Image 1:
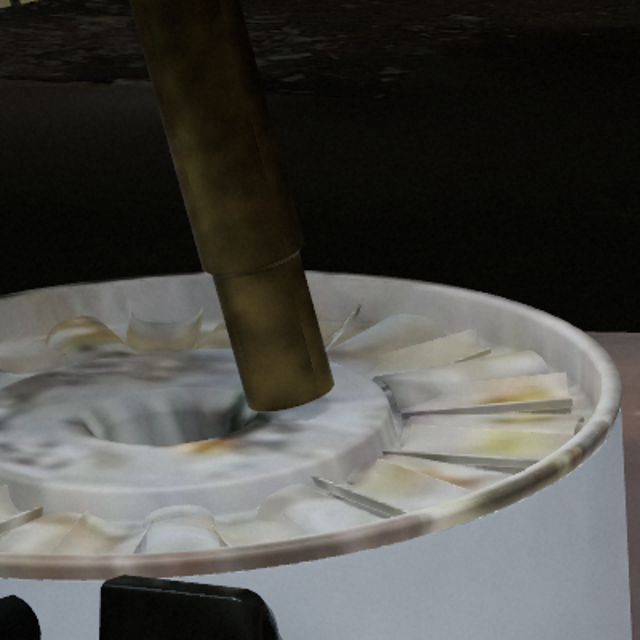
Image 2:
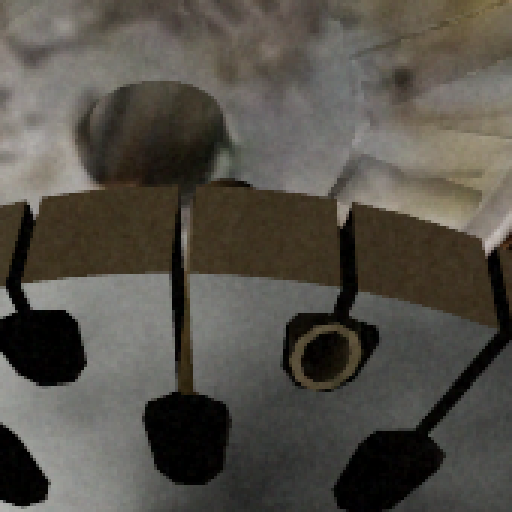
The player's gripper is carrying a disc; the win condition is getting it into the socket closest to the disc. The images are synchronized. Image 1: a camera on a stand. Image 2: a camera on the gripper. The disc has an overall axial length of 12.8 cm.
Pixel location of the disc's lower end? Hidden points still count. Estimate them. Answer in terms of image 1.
(291, 395)
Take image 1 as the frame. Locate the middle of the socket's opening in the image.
(170, 415)
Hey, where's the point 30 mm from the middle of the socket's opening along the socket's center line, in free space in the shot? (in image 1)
(156, 219)
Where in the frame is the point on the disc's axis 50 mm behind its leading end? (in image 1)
(203, 73)
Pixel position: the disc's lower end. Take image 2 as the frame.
(227, 208)
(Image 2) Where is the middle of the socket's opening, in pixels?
(157, 143)
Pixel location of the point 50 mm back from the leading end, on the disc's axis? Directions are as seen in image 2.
(215, 428)
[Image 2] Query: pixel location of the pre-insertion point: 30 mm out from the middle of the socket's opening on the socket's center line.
(164, 286)
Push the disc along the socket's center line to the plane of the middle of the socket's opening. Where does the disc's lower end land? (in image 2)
(226, 199)
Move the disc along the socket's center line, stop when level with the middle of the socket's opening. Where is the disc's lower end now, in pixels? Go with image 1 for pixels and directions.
(292, 410)
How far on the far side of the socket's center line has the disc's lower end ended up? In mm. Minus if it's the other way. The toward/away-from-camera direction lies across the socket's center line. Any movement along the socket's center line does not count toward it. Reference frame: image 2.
14
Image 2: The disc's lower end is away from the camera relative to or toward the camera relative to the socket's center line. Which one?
away
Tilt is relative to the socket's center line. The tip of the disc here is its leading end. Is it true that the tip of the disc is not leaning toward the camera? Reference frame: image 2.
Yes
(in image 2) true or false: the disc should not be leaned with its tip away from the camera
true
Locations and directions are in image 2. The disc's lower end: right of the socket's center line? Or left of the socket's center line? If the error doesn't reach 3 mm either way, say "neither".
right
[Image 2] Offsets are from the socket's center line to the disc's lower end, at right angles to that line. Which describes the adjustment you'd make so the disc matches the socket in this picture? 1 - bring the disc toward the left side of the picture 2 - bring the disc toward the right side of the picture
1
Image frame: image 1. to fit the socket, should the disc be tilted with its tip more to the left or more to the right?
left
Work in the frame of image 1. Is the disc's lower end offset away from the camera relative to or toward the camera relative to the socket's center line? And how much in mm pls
toward, 1 mm
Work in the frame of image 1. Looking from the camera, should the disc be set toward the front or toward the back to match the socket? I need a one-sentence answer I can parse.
It should be set toward the back.
